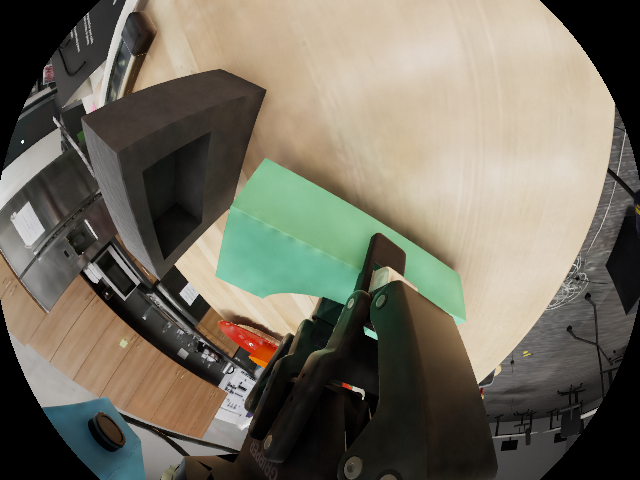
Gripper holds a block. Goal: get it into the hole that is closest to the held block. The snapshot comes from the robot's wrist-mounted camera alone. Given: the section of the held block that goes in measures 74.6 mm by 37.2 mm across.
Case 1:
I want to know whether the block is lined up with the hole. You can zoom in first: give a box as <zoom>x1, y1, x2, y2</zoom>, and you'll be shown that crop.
<zoom>130, 80, 420, 370</zoom>
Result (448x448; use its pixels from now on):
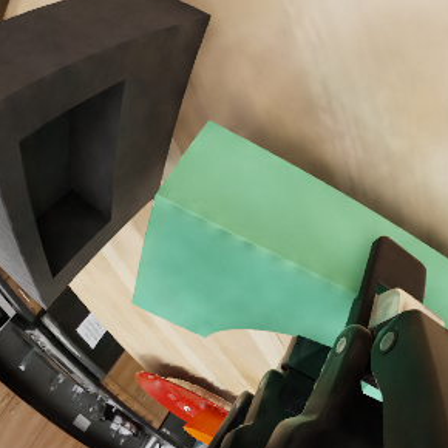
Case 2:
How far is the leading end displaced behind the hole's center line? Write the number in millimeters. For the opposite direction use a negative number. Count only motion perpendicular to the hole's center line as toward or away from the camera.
4.5
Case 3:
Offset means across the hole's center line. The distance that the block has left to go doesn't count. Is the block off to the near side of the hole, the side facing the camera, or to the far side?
far
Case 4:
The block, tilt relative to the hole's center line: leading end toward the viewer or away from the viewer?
toward
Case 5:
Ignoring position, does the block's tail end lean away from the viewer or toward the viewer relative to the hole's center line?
away
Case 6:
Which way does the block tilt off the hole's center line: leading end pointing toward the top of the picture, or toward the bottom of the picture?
down
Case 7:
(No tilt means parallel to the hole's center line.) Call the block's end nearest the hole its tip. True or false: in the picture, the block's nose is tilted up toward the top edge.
False
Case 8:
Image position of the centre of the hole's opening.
[77, 192]
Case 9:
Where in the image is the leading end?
[160, 223]
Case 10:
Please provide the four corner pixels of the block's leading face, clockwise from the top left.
[209, 119], [163, 239], [129, 303], [154, 194]
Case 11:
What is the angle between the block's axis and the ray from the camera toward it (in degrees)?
84 degrees
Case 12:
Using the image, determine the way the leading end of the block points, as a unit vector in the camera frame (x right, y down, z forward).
[-0.86, -0.44, -0.26]
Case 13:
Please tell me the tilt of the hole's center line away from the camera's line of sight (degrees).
61 degrees
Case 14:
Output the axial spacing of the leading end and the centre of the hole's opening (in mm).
33.1 mm
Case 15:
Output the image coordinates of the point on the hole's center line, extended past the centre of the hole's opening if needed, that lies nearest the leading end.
[143, 242]
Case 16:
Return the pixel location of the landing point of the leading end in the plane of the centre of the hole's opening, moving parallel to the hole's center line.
[95, 176]
